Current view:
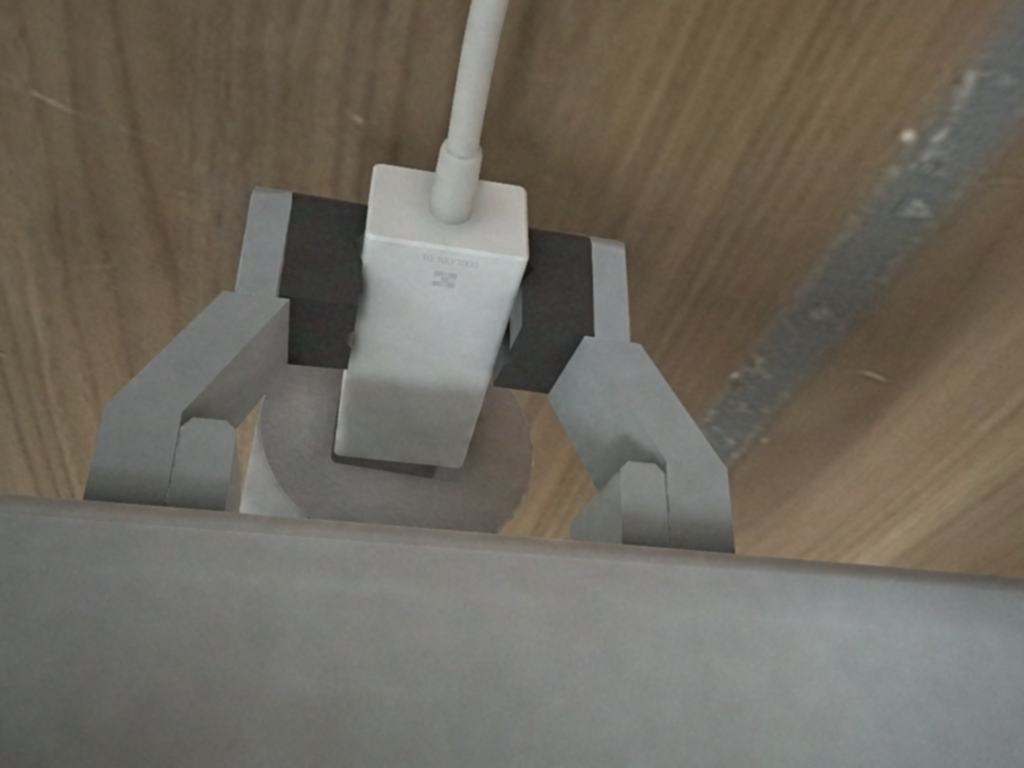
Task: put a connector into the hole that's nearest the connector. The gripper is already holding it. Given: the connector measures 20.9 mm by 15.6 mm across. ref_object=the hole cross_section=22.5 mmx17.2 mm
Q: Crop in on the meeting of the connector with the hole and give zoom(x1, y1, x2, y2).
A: zoom(80, 0, 670, 590)
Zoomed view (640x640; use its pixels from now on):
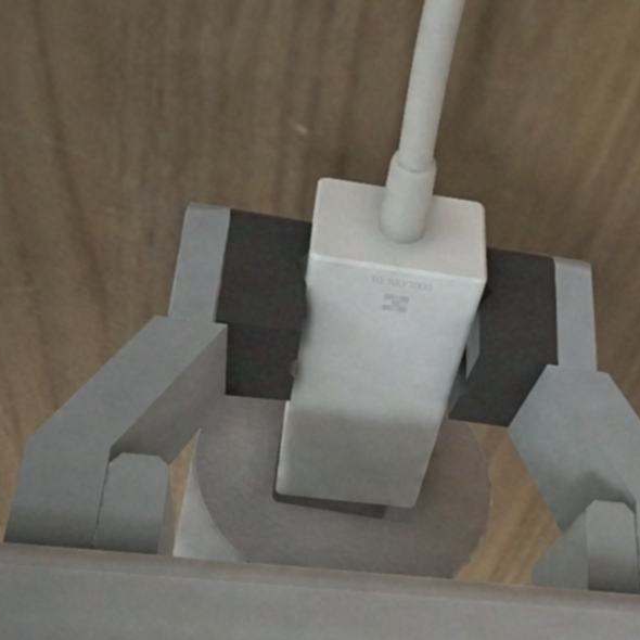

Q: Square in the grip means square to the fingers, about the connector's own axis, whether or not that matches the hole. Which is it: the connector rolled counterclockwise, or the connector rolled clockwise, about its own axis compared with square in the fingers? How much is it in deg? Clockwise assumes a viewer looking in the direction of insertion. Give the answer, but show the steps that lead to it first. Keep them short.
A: Across its leading end, its midline runs from (279, 453) to (415, 467)
Square in the fingers, that would run from (279, 453) to (415, 466)
So it's rolled about 1° clockwise
Answer: Clockwise, 1°

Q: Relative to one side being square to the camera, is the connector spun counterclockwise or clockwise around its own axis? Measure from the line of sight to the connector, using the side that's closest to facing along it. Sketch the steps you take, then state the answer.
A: Across its leading end, its midline runs from (279, 453) to (415, 467)
Square to the camera, that would run from (281, 446) to (414, 473)
So it's rolled about 7° counterclockwise
Answer: Counterclockwise

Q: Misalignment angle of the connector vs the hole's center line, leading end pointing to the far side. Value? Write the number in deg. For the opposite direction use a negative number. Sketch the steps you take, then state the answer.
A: If it were straight, the connector would be seen about 37° from end-on
It's seen about 35° from end-on
Its rear end leans 37 - 35 = 2° to the near side, so its leading end points to the far side
Answer: 2

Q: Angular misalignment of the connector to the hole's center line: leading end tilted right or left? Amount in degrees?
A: Right, 6°

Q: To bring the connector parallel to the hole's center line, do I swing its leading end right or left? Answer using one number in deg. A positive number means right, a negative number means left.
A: -6

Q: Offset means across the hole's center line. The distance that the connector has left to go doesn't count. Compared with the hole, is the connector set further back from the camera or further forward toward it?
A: Further forward
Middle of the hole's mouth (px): (349, 467)
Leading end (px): (348, 460)
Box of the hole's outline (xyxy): [271, 410, 420, 525]
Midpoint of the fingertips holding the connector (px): (388, 250)
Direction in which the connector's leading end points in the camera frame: [-0.21, 0.59, 0.78]
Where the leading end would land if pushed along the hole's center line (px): (345, 468)
